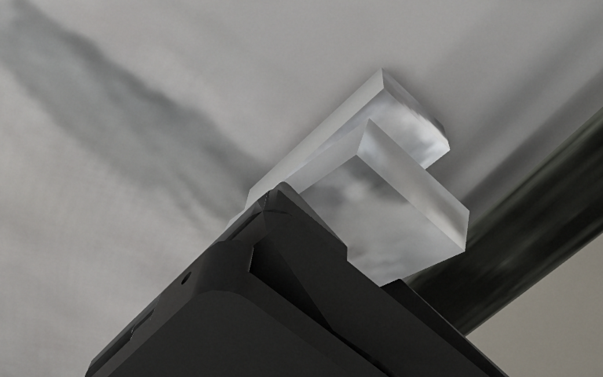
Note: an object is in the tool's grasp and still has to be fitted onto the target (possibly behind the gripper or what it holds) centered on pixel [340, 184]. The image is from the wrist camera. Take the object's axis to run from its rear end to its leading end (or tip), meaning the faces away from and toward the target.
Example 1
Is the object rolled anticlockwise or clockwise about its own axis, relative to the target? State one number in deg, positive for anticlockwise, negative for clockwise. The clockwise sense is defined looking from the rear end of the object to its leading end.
1
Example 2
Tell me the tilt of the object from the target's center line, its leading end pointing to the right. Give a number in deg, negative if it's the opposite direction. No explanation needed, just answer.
12
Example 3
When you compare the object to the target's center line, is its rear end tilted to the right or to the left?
left
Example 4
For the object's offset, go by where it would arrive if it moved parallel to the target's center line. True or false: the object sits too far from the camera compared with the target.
False
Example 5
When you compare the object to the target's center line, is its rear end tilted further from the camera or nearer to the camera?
further
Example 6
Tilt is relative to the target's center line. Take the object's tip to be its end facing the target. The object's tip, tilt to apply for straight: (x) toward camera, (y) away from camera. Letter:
y
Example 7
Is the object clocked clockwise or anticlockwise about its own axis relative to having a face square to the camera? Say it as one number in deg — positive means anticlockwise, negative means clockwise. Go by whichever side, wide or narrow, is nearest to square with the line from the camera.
-29
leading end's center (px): [338, 216]
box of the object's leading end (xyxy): [229, 117, 469, 286]
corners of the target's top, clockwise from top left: [241, 215], [383, 86], [451, 149], [306, 262]
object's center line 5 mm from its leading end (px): [334, 226]
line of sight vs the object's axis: 48 degrees
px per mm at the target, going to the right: 2.6
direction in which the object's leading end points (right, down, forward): [0.29, -0.66, 0.69]
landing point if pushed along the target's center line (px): [339, 180]
